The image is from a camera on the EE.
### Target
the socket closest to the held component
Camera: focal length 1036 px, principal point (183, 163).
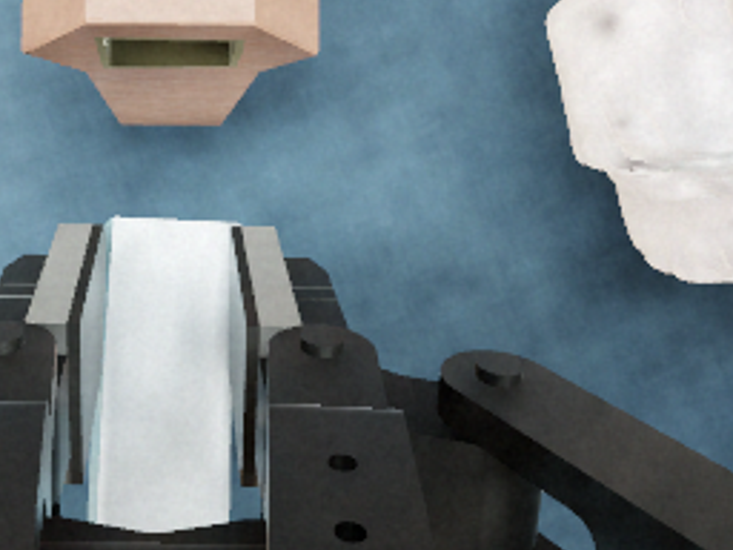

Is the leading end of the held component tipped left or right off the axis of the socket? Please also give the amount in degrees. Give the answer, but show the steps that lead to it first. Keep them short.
Leading end at (166, 225)
30 mm back along its center line: (164, 418)
If it were straight, that would be at (165, 417)
The difference has a component of 0.6 px left
At about 6.51 px/mm, that's 0.6 / 6.51 = 0.1 mm
Its back end leans asin(0.1 / 30) = 0° that way
Final answer: 0 degrees
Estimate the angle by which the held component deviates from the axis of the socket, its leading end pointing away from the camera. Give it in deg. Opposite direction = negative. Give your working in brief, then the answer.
If it were straight, the held component would be seen about 87° from end-on
It's seen about 75° from end-on
Its back end leans 87 - 75 = 12° closer to the camera, so its leading end points farther from the camera
Final answer: 12
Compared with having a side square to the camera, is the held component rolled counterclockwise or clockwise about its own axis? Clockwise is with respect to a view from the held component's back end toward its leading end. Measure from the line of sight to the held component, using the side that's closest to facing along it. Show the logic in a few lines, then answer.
Across its leading end, its midline runs from (105, 222) to (226, 229)
Square to the camera, that would run from (105, 225) to (228, 226)
So it's rolled about 10° clockwise
Final answer: Clockwise
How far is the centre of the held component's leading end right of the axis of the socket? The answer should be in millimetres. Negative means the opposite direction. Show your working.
Leading end at (166, 225), socket at (170, 54)
Gap along the axis ≈ 27.9 mm
Pushed straight in, it lands at (167, 54)
Its miss has a component of 2.4 px left
Scale that way ≈ 6.14 px/mm
Offset = 2.4 / 6.14 = 0.4 mm
Final answer: -0.4
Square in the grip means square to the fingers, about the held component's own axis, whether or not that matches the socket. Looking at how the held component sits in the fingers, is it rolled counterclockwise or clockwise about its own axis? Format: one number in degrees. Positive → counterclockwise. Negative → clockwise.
-11
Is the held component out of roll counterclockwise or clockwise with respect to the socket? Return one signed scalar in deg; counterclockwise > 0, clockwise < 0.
-11
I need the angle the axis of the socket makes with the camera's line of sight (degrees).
78 degrees
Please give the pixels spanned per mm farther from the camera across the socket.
1.3
